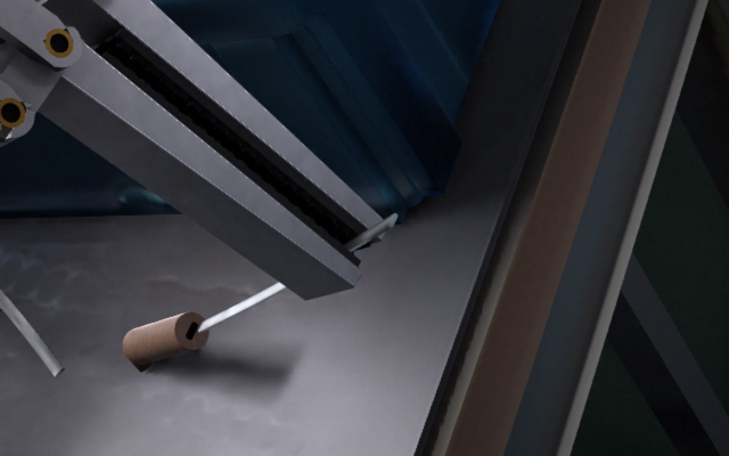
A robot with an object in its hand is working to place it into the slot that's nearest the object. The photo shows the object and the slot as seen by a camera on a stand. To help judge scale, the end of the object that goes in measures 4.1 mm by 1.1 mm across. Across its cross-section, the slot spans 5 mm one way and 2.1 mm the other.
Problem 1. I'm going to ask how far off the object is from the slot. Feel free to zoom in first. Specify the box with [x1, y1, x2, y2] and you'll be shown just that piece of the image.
[150, 260, 270, 380]
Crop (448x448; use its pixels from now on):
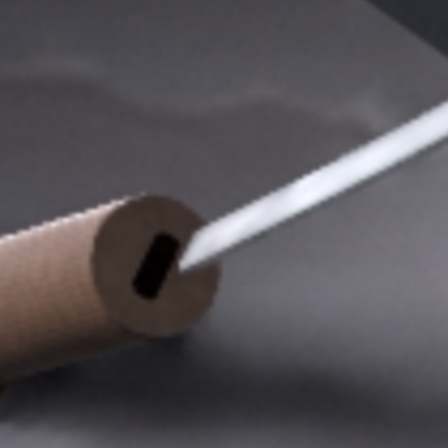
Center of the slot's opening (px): [156, 265]
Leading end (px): [193, 252]
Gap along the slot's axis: 2.6 mm
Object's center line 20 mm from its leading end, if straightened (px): [316, 216]
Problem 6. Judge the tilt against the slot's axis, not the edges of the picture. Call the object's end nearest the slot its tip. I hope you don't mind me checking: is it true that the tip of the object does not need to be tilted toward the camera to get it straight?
No
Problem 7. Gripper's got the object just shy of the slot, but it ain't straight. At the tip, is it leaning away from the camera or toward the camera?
Away
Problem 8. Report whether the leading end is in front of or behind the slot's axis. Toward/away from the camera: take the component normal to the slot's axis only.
Behind
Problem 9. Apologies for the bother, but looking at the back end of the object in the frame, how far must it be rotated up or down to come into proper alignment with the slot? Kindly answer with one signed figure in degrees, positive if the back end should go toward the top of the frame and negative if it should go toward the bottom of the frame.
-5°
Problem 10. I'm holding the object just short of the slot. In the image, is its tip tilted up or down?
Down
